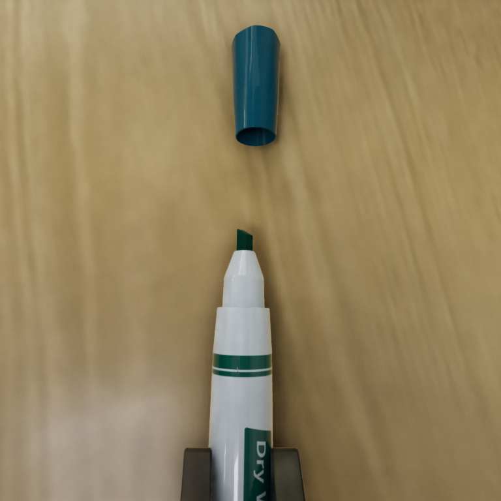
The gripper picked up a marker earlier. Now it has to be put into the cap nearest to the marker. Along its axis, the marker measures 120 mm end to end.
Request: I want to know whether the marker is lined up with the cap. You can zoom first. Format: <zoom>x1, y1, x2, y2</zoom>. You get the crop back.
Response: <zoom>90, 60, 370, 340</zoom>
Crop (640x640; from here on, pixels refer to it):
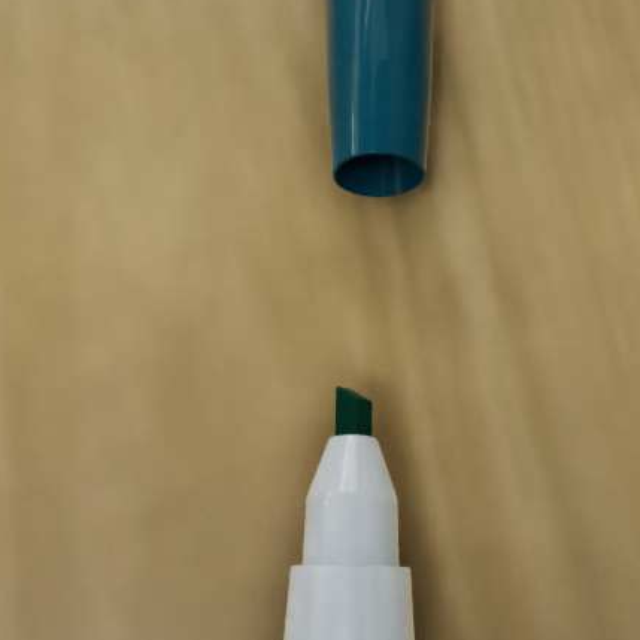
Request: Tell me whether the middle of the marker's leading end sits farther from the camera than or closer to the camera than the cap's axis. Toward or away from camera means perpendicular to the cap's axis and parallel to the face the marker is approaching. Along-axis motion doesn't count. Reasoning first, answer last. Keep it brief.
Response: Leading end at [350, 385], cap at [378, 176]
Gap along the axis ≈ 32.7 mm
Pushed straight in, it lands at [351, 164]
Its miss has a component of 11.9 px closer to the camera
Scale that way ≈ 3.37 px/mm
Offset = 11.9 / 3.37 = 3.5 mm
So: closer
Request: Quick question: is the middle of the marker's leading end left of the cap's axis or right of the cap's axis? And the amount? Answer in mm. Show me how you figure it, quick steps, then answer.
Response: Leading end at [350, 385], cap at [378, 176]
Gap along the axis ≈ 32.7 mm
Pushed straight in, it lands at [351, 164]
Its miss has a component of 27.1 px left
Scale that way ≈ 6.85 px/mm
Offset = 27.1 / 6.85 = 4.0 mm
So: left, 4.0 mm
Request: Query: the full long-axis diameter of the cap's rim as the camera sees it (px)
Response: 88 px
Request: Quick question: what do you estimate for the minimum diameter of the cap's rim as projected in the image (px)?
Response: 42 px
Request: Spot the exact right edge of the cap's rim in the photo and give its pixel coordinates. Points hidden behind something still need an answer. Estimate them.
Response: [422, 176]
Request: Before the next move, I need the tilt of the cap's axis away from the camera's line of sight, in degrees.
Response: 63°
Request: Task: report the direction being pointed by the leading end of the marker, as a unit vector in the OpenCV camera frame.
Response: [0.02, -0.98, 0.19]
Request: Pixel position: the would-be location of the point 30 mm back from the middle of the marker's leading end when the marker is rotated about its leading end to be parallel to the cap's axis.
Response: [348, 609]
